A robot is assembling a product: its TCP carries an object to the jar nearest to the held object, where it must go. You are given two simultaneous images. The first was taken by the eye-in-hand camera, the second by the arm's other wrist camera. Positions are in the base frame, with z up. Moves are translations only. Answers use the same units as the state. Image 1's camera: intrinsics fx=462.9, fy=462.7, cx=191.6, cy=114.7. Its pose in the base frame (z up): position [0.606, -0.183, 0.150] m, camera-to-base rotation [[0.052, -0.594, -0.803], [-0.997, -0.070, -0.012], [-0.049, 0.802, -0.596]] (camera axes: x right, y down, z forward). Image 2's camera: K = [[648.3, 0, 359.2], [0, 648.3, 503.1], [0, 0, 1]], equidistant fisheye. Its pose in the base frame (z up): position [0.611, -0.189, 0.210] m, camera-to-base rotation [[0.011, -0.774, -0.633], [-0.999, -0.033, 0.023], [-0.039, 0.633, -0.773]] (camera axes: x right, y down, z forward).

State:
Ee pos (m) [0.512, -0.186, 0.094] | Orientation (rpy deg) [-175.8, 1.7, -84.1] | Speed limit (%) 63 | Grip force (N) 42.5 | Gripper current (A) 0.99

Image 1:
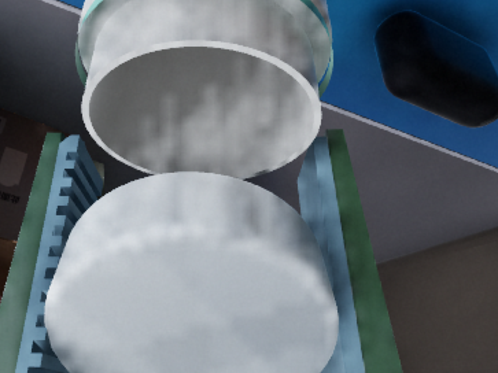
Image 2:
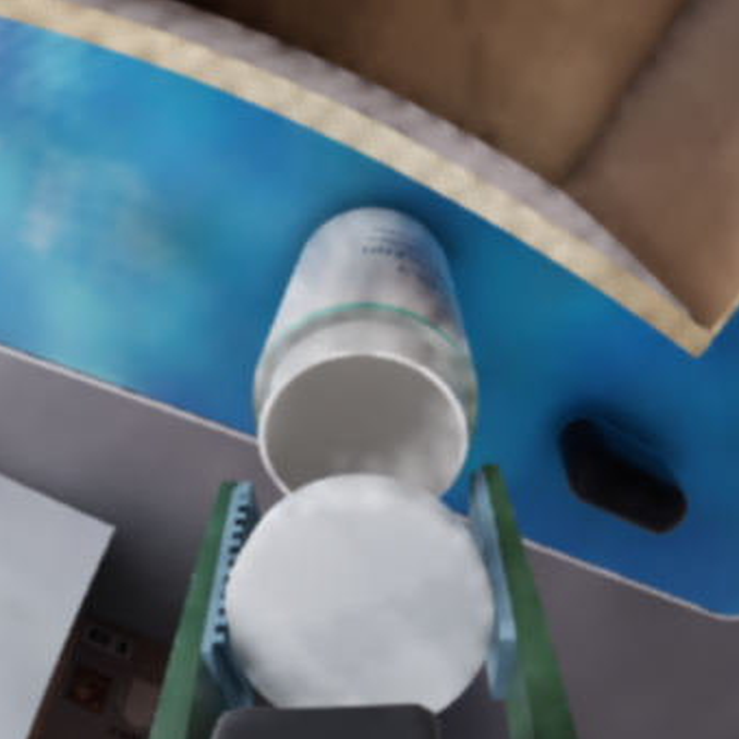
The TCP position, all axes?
[0.512, -0.186, 0.094]
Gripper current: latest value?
0.99 A
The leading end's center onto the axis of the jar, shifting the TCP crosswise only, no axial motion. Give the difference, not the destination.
[0.024, 0.001, 0.000]
